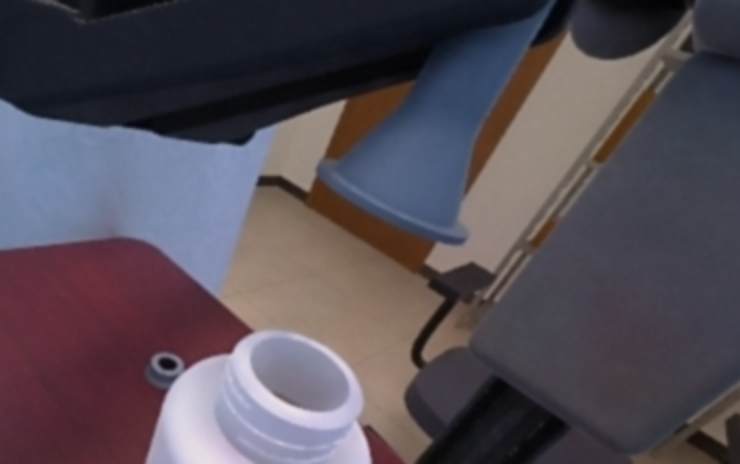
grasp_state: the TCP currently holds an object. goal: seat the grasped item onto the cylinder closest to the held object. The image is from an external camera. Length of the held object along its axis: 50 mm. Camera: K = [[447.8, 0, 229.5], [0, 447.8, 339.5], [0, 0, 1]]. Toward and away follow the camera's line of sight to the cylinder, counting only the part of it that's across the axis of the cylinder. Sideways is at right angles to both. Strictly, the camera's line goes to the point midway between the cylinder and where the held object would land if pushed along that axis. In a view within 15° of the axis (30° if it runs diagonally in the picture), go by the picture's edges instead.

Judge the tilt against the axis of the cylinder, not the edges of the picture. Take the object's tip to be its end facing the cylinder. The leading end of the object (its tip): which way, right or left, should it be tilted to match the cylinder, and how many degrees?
Right, 3°
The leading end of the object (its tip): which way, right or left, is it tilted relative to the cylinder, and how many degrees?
Left, 3°
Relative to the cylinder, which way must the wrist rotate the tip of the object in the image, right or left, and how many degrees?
Right, 3 degrees
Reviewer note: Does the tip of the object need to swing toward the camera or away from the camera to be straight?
The tip needs to swing 3° away from the camera.
